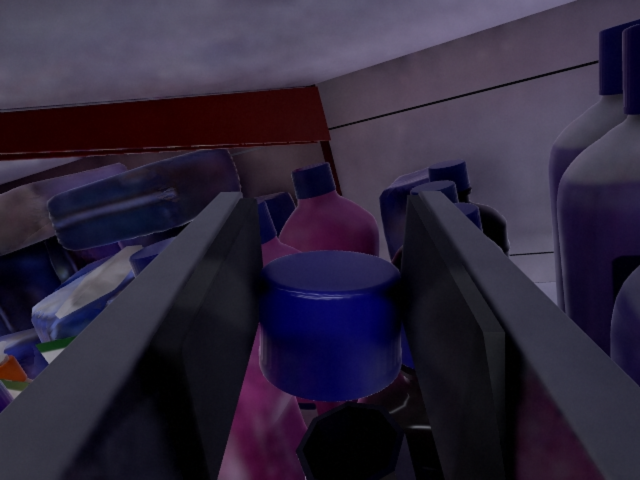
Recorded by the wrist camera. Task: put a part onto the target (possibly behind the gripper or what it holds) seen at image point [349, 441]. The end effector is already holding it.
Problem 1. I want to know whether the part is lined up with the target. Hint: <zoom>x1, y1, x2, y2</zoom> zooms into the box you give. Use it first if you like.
<zoom>200, 130, 550, 480</zoom>
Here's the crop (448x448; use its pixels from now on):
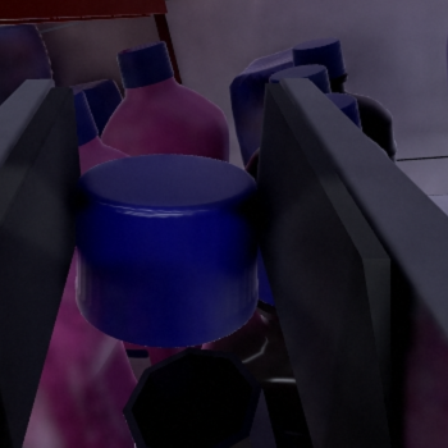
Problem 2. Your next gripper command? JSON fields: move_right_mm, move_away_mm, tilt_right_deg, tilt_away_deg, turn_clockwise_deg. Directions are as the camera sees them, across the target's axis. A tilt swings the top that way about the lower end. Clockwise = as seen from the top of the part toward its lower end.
{"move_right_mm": -1.1, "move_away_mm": -3.8, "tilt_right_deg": -15, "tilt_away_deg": -2, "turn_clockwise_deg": 0}
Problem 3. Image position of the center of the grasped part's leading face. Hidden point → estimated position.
(166, 290)
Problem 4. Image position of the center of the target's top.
(191, 398)
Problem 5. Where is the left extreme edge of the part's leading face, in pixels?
(75, 297)
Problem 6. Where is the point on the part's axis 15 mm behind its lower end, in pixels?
(166, 201)
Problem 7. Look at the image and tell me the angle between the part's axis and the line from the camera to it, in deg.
59°
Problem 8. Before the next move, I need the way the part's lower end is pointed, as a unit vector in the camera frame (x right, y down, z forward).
[0.01, 0.97, 0.24]
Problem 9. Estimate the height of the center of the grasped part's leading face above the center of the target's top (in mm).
18.3 mm
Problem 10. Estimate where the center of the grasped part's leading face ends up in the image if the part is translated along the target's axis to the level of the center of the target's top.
(192, 379)
